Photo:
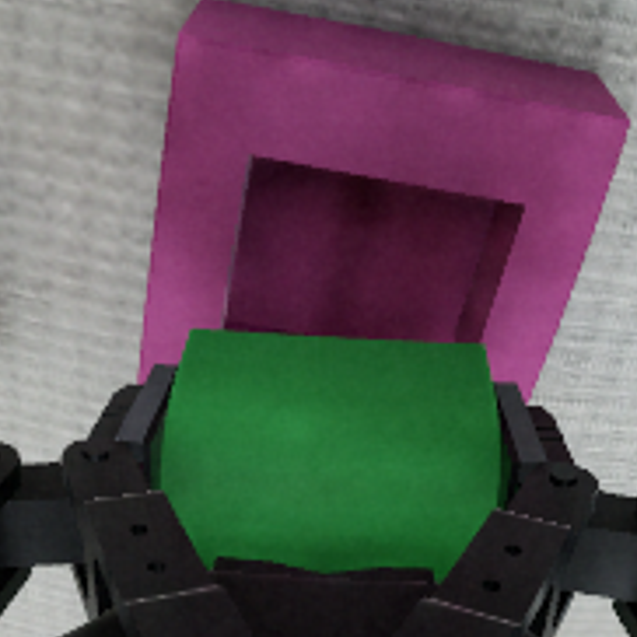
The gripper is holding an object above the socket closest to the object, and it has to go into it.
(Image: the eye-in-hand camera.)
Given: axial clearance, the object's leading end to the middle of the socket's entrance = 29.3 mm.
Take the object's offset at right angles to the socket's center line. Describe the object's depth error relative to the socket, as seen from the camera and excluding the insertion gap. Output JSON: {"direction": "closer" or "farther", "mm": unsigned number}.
{"direction": "farther", "mm": 22.9}

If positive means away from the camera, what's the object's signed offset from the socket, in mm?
+22.9 mm

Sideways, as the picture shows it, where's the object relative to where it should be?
Too far left

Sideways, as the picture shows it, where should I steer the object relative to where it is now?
Further right

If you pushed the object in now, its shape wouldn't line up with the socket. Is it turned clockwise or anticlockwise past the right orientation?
It's turned anticlockwise past it.

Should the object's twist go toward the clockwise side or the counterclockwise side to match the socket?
clockwise

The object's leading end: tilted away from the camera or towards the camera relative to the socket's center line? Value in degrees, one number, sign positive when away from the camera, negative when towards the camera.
2.1

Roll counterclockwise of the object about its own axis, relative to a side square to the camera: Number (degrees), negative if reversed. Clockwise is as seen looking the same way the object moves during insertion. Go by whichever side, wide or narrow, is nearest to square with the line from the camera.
-0.3

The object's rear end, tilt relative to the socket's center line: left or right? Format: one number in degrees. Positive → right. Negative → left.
-0.1

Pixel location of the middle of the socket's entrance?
(360, 298)

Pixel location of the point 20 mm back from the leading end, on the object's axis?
(326, 509)

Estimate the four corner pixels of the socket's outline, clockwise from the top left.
(247, 154), (525, 204), (453, 415), (211, 375)

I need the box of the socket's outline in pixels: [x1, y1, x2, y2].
[211, 154, 525, 415]

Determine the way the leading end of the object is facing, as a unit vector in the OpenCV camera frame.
[0.06, -0.33, 0.94]

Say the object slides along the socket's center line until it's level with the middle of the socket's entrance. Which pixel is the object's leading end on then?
(334, 371)

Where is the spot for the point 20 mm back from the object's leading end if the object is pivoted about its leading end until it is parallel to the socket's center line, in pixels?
(327, 511)
